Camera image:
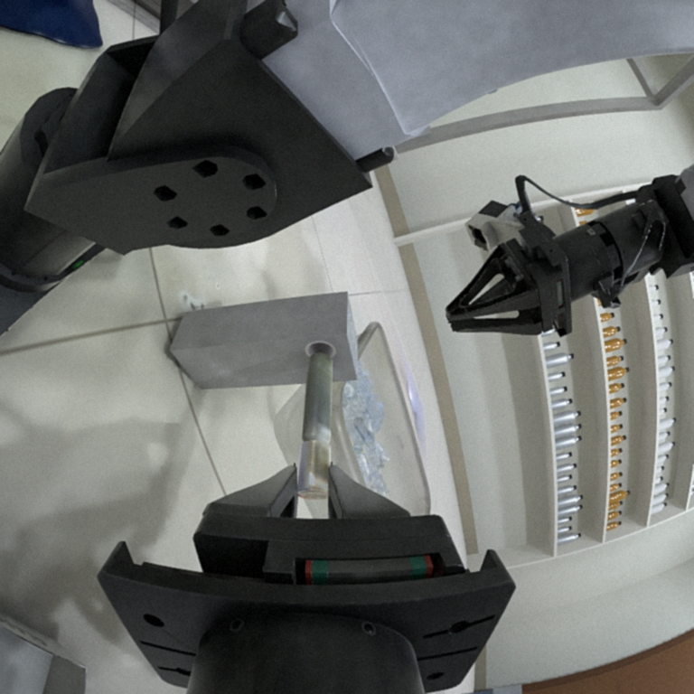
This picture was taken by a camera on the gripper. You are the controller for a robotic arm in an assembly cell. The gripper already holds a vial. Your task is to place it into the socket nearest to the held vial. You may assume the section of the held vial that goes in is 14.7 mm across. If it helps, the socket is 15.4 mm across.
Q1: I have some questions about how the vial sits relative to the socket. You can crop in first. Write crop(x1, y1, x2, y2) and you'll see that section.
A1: crop(240, 320, 380, 460)
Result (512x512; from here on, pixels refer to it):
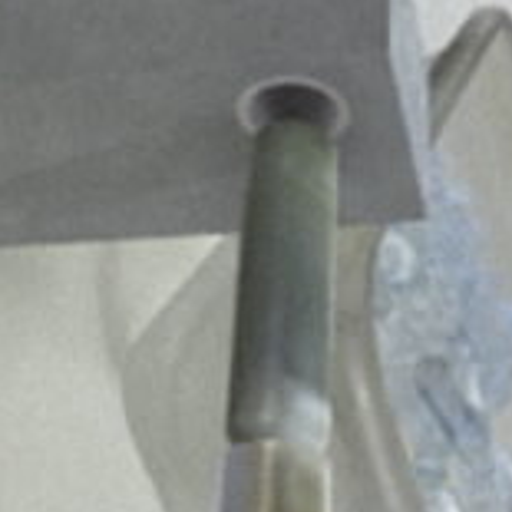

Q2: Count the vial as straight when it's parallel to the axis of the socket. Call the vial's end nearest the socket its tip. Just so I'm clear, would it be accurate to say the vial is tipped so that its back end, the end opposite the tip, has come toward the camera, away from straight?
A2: Yes

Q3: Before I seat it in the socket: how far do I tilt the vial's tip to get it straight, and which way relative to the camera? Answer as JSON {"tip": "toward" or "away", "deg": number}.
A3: {"tip": "toward", "deg": 2}

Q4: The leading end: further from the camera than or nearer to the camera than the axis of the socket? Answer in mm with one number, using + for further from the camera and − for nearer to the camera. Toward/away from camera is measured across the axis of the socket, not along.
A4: +2

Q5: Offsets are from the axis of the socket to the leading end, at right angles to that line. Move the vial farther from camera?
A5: No

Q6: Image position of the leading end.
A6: [292, 145]

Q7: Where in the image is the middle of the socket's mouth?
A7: [293, 113]

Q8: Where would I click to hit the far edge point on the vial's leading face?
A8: [290, 172]

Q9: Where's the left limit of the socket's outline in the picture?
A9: [246, 109]

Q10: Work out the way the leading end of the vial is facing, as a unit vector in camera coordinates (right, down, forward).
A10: [0.00, -0.75, 0.66]

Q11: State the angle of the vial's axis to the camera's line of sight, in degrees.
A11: 51

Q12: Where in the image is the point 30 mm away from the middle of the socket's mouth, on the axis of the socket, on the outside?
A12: [281, 270]

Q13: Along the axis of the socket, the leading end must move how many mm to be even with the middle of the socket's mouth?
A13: 5 mm

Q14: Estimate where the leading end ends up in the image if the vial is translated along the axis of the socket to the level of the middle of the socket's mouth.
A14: [294, 121]
